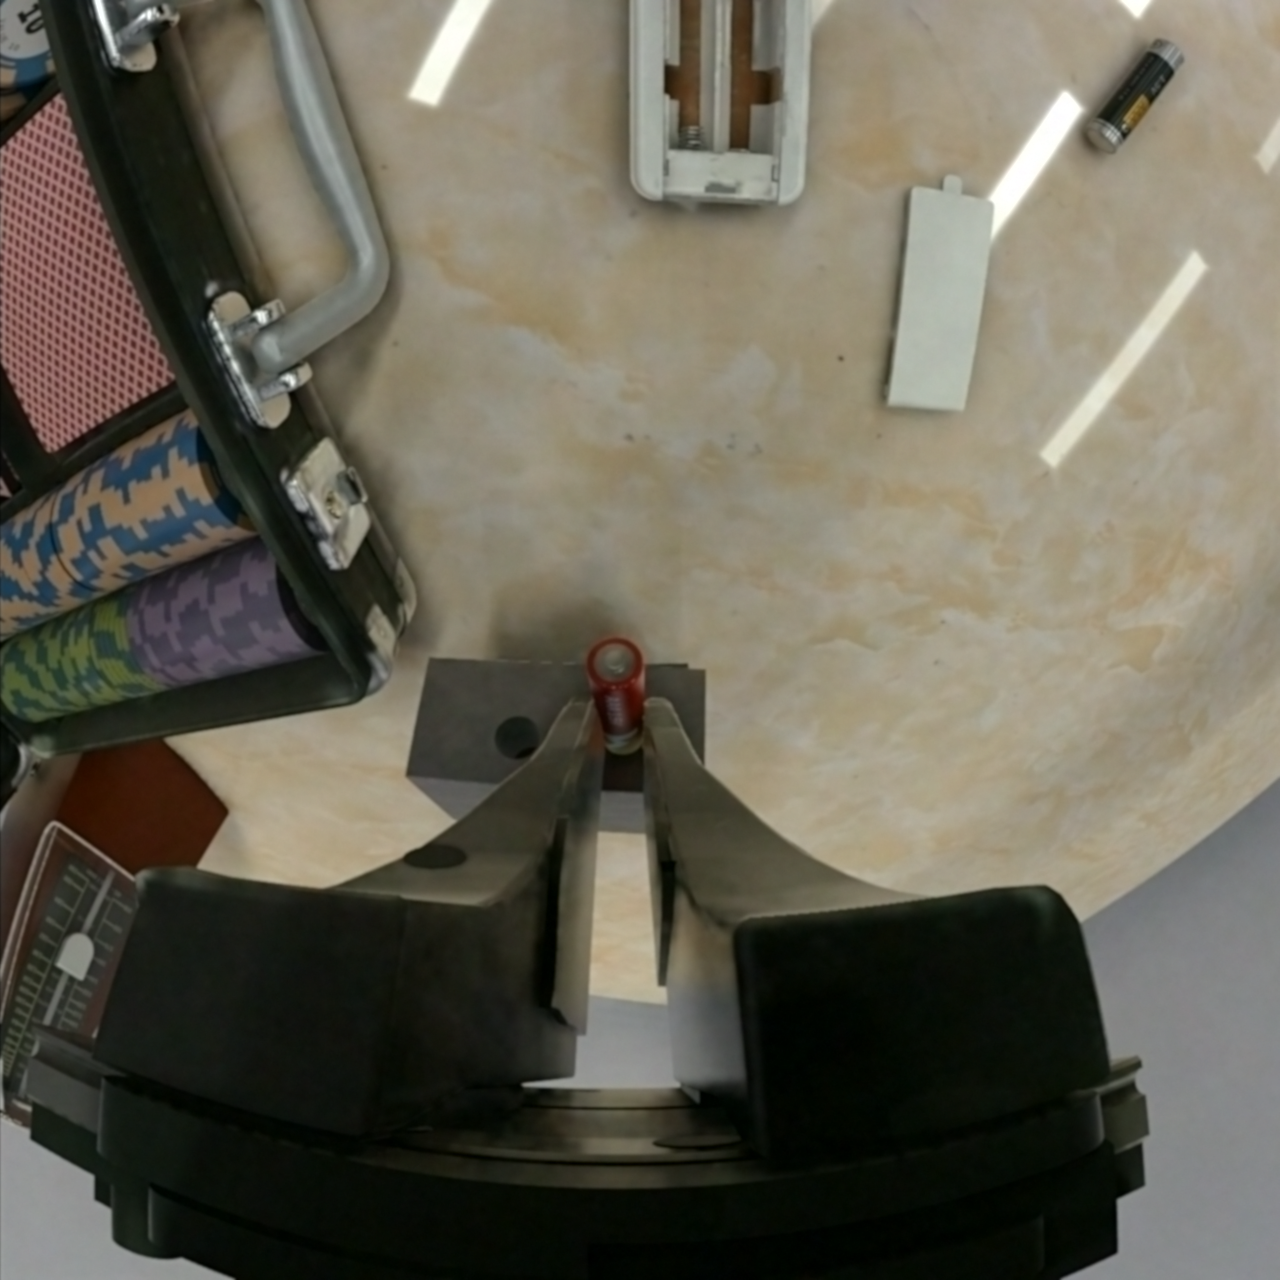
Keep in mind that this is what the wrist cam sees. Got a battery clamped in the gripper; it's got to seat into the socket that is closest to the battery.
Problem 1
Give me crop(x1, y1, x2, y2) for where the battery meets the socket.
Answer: crop(540, 600, 740, 800)
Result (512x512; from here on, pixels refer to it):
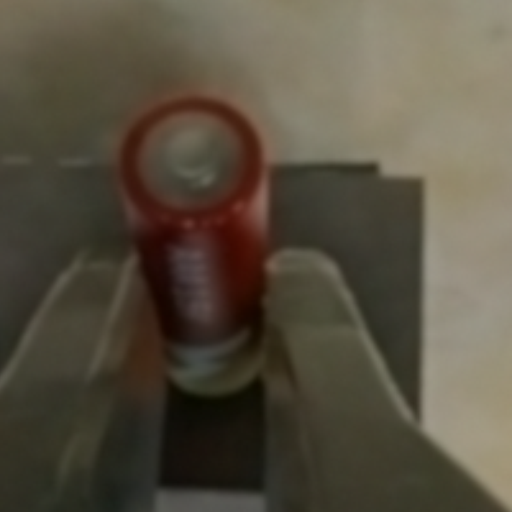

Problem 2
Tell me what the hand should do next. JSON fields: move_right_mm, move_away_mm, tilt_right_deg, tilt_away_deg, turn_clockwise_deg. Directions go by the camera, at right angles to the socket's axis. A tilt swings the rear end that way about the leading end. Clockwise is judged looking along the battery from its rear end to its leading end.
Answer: {"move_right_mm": 10.2, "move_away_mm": -1.9, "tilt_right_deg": 0, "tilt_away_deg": 4, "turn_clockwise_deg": 0}
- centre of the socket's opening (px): [322, 372]
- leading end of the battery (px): [212, 344]
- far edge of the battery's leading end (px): [211, 292]
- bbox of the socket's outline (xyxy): [262, 316, 383, 429]
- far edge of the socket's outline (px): [320, 315]
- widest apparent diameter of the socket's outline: 122 px
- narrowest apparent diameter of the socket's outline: 113 px
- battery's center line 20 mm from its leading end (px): [204, 272]
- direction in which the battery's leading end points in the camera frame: [0.01, 0.43, 0.90]
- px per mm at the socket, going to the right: 10.6
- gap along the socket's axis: 3.0 mm
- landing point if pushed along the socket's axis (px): [214, 355]
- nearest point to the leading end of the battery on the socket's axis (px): [323, 360]
